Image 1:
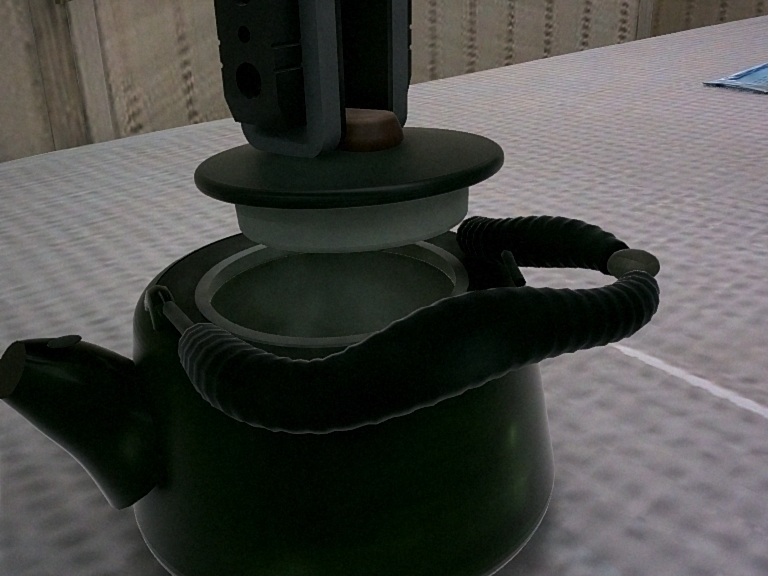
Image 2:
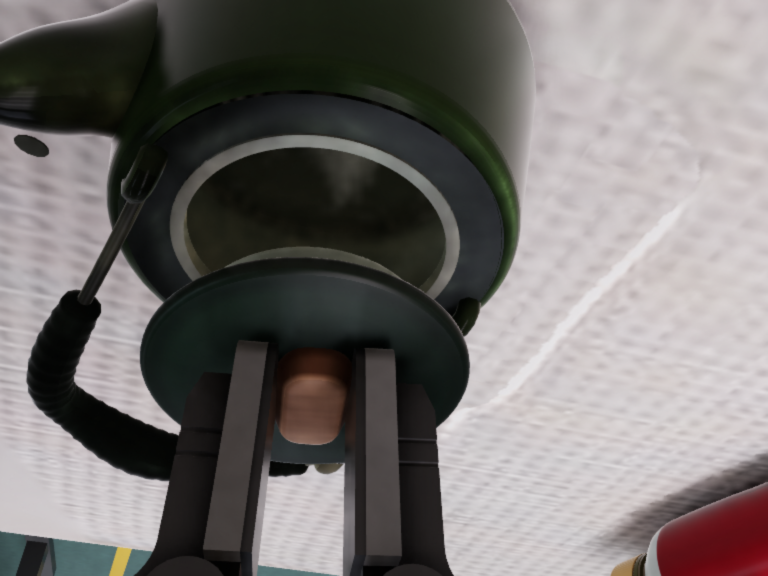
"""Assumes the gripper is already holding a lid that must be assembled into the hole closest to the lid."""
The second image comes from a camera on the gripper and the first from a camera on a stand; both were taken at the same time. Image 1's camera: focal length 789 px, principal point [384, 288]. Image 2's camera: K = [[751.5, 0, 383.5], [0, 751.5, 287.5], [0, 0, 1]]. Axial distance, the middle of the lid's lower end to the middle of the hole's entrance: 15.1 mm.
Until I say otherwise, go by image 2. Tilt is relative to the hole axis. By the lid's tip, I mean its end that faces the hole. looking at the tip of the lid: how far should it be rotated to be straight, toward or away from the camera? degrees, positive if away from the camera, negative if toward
-3°

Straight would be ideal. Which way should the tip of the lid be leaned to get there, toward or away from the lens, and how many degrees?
Toward the lens, 3°

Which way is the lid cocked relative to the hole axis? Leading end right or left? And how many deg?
left, 2°

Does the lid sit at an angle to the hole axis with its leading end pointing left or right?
left

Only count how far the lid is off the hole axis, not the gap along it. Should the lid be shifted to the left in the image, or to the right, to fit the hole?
It should be shifted to the left.

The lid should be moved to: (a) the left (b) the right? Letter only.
a

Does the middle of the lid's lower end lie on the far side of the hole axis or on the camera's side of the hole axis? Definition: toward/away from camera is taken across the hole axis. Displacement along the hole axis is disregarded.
far side

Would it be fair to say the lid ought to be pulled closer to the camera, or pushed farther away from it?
pulled
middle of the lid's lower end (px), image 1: [354, 217]
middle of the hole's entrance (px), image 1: [332, 278]
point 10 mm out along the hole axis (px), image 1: [329, 235]
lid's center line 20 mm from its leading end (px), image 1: [346, 120]
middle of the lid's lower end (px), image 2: [310, 328]
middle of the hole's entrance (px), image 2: [315, 250]
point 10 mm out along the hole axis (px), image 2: [311, 287]
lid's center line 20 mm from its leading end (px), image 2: [304, 412]
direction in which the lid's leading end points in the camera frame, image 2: [-0.02, -0.73, 0.68]
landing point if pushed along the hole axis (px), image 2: [316, 272]
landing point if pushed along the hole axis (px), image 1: [357, 284]
